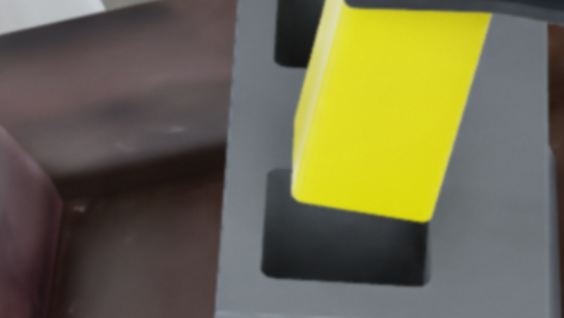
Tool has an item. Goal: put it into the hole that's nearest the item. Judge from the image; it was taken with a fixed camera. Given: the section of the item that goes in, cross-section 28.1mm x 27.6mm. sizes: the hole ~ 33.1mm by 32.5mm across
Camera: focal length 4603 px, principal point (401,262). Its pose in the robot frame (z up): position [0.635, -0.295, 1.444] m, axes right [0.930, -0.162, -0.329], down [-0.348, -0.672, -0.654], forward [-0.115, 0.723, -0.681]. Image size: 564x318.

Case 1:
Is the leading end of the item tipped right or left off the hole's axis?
Left

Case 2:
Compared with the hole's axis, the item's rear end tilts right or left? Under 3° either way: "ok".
Right

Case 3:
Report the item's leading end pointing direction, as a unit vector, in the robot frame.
[-0.52, -0.02, -0.85]

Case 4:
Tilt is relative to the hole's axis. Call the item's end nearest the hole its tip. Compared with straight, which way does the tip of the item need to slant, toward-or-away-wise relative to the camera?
Away from the camera

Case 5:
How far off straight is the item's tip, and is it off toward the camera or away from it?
3°, toward the camera

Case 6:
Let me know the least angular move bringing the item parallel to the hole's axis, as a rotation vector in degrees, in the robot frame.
[1, -9, 0]

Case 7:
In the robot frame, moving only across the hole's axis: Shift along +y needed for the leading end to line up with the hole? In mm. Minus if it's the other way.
0

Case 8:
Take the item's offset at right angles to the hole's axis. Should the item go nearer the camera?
Yes

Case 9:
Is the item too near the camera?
No

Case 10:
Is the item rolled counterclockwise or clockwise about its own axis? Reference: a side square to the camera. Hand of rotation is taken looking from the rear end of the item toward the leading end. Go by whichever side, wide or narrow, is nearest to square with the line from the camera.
Counterclockwise

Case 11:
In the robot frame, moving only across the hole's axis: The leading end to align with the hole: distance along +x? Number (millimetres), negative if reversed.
-2

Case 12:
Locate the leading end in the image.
(361,169)

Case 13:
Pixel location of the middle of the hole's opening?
(347,226)

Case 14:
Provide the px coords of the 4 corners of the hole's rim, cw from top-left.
(266,167), (432,177), (430,287), (259,277)

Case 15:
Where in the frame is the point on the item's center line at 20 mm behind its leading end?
(382,90)

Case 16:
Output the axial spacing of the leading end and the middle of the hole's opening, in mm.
14

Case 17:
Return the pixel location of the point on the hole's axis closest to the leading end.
(351,171)

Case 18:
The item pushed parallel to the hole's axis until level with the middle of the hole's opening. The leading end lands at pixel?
(357,224)

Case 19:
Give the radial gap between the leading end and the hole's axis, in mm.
2
